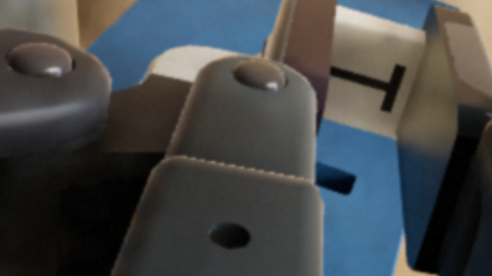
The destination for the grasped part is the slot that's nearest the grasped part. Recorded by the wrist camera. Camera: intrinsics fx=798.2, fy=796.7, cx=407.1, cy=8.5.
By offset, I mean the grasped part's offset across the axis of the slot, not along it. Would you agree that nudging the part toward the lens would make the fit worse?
Yes

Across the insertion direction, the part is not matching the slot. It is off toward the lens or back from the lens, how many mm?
Toward the lens, 3.9 mm.

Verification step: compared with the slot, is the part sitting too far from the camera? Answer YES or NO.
NO

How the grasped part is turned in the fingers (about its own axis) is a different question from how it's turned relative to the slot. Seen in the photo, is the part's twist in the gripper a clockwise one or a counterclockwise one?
It's a clockwise twist.

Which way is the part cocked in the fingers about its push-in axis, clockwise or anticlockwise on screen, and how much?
clockwise, 6°

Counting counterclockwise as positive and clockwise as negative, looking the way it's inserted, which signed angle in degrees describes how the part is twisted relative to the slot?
5°

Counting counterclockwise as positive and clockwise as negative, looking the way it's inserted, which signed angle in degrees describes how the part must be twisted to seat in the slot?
-5°

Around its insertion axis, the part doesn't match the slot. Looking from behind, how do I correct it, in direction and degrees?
Clockwise by 5°

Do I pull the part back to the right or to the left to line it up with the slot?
left
